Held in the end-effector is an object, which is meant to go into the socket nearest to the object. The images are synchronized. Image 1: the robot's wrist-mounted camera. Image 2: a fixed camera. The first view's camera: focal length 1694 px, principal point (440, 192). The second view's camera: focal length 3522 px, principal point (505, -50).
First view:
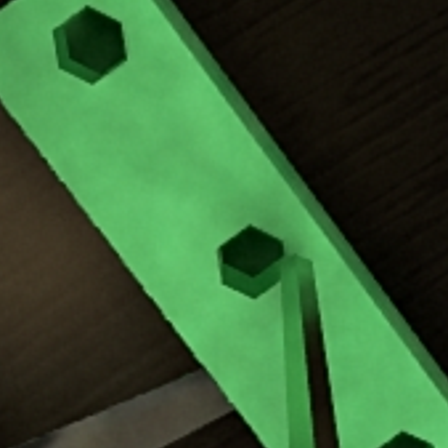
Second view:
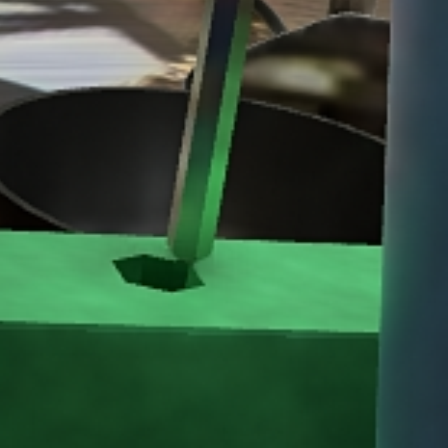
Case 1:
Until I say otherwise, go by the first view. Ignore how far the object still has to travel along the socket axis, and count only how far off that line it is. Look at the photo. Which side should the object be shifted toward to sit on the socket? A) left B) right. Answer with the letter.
A
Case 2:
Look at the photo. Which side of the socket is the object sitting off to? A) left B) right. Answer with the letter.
B
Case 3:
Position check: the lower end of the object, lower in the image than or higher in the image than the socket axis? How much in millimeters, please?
1.2 mm lower
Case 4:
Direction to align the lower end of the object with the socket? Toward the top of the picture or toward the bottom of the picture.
up
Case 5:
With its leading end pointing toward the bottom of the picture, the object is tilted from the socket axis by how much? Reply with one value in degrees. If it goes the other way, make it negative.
2
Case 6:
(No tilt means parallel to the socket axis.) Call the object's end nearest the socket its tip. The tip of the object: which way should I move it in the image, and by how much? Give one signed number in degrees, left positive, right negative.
-2°
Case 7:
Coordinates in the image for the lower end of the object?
(296, 271)
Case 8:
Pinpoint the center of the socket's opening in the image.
(252, 262)
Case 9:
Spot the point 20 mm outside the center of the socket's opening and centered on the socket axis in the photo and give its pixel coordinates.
(253, 299)
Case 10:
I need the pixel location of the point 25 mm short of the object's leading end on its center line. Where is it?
(309, 309)
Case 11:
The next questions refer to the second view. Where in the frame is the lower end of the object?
(187, 256)
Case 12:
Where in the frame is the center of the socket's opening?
(158, 273)
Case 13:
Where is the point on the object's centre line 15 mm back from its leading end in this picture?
(209, 109)
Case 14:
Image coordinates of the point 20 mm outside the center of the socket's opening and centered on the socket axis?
(193, 77)
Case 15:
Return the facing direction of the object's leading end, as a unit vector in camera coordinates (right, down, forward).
[-0.16, 0.96, 0.23]
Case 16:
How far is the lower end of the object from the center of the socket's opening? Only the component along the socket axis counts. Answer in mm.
0.3 mm
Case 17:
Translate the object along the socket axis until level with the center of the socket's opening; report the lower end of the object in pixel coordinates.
(187, 259)
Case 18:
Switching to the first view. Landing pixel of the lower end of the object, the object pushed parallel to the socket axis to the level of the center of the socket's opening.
(296, 270)
